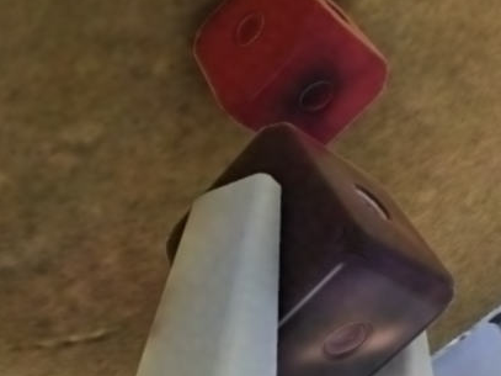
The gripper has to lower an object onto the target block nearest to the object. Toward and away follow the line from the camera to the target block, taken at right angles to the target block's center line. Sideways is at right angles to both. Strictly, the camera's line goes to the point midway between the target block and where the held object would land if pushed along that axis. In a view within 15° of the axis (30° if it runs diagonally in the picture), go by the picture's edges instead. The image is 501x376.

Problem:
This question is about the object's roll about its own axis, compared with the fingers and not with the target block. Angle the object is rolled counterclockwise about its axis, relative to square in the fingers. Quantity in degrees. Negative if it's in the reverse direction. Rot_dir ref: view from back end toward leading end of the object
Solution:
1
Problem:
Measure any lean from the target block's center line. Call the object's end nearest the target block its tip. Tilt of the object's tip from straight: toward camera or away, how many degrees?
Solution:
Away, 8°
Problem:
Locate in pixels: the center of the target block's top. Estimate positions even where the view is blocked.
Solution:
(318, 98)
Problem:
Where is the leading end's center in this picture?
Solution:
(273, 208)
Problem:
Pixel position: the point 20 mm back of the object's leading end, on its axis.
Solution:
(311, 277)
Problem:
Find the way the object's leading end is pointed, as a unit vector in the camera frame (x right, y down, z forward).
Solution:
[-0.37, -0.52, 0.77]
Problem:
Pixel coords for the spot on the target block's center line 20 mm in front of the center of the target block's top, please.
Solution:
(358, 155)
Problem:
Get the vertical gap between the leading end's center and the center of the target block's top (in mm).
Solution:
23.5
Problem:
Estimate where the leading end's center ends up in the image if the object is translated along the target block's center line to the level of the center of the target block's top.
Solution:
(234, 134)
